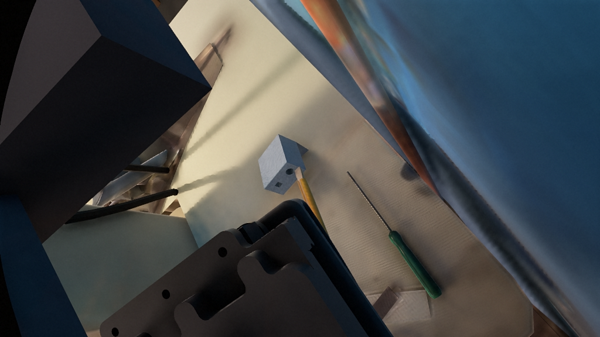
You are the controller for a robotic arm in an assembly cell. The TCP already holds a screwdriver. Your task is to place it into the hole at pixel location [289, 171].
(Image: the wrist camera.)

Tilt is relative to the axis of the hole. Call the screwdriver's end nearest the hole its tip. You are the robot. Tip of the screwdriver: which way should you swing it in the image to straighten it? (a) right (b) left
a
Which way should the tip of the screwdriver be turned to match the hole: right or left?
Right
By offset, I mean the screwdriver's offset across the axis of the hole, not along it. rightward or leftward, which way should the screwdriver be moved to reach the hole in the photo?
leftward
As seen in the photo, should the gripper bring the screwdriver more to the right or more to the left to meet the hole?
It should bring it more to the left.
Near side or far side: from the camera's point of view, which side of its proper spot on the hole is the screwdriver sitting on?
Near side
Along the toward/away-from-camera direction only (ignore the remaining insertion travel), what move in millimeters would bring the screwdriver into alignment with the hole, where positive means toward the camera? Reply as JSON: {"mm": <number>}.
{"mm": -2.8}
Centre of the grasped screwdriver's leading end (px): [297, 168]
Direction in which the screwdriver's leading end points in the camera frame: [-0.29, -0.65, 0.70]
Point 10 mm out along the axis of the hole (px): [292, 179]
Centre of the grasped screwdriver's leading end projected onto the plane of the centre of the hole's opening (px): [296, 167]
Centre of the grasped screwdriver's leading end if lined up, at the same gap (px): [290, 173]
